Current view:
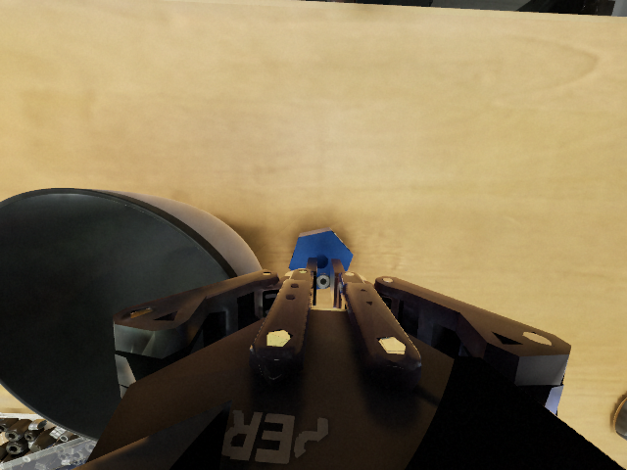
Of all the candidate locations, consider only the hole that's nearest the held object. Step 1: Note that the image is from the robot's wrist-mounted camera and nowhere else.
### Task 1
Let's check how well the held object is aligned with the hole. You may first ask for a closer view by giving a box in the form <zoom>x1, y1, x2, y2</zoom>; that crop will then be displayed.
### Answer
<zoom>290, 220, 390, 320</zoom>
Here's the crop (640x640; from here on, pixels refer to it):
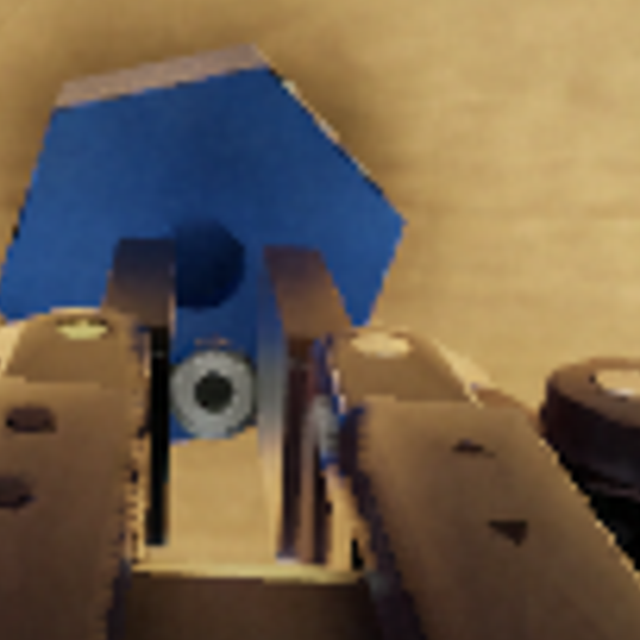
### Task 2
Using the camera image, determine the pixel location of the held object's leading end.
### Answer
(212, 379)
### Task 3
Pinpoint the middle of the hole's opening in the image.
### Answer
(197, 265)
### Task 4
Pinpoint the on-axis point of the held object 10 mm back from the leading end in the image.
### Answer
(214, 393)
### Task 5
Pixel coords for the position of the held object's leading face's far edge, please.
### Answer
(218, 424)
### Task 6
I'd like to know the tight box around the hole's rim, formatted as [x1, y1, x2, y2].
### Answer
[149, 218, 245, 310]
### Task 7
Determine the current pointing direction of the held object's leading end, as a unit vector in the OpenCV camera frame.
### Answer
[0.03, 0.07, 1.00]
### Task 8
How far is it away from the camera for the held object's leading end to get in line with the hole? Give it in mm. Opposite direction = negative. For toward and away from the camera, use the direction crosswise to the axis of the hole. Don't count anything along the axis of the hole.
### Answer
-9.7
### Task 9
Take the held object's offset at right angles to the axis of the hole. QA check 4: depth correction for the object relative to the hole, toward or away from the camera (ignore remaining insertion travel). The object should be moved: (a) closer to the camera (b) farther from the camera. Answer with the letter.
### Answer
a
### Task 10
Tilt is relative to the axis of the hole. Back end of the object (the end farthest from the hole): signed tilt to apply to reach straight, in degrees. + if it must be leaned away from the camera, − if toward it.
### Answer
14°
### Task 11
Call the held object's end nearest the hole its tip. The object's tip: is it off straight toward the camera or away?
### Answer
Away, by 14°.
